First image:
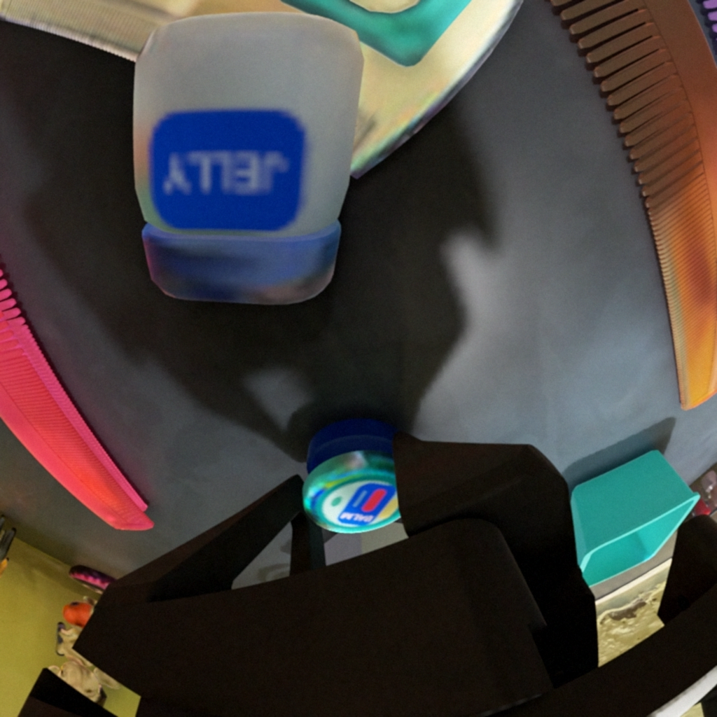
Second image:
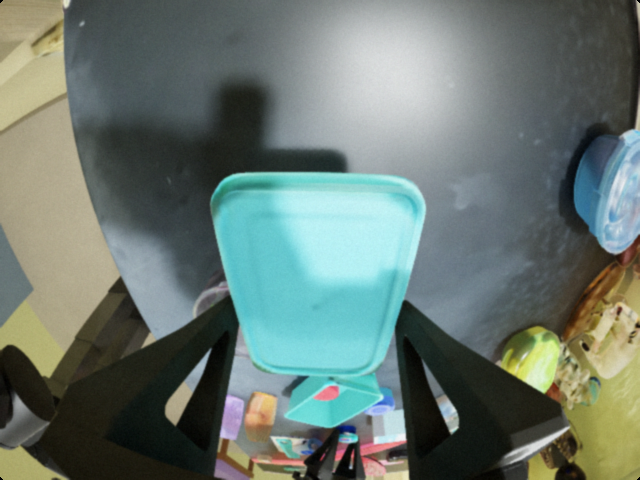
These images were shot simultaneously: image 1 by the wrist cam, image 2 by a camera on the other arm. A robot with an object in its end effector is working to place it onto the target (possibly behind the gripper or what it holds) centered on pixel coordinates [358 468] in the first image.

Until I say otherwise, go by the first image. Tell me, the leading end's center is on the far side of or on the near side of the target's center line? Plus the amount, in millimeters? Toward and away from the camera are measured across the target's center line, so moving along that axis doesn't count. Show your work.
The first image: leading end at (359, 488), target at (358, 468)
The second image: leading end at (346, 436), target at (345, 432)
Let g be the gap along the axis, d the offset away from the first image's camera, and s the offset to the right in the first image
s ≈ -0.3 mm
In the first image it looks 6.7 mm out along the axis: 0.82 g + 0.57 d = 6.7
In the second image it looks 6.5 mm out along the axis: 0.95 g - 0.18 d - 0.27 s = 6.5
Solving: g = 7.1 mm, d = 1.6 mm
Final answer: Far side, 1.6 mm
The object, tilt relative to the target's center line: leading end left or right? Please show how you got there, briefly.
Leading end at (359, 488)
10 mm back along its center line: (364, 513)
If it were straight, that would be at (360, 515)
The difference has a component of 3.8 px right
At about 3.27 px/mm, that's 3.8 / 3.27 = 1.2 mm
Its tail end leans asin(1.2 / 10) = 7° that way, so its leading end points left
Final answer: Left
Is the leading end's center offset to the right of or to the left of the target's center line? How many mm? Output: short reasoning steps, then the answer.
Leading end at (359, 488), target at (358, 468)
Gap along the axis ≈ 7.1 mm
Pushed straight on, it lands at (358, 471)
Its miss has a component of 0.8 px left
Scale that way ≈ 3.0 px/mm
Offset = 0.8 / 3.0 = 0.3 mm
Final answer: Left, 0.3 mm
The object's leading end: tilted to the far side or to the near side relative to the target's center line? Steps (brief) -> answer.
If it were straight, the object would be seen about 58° from end-on
It's seen about 53° from end-on
Its tail end leans 58 - 53 = 5° to the near side, so its leading end points to the far side
Final answer: Far side
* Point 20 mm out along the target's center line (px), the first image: (361, 521)
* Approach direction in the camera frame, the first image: [-0.04, -0.61, 0.79]
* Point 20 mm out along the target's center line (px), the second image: (346, 443)
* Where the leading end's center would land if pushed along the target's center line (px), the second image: (346, 432)
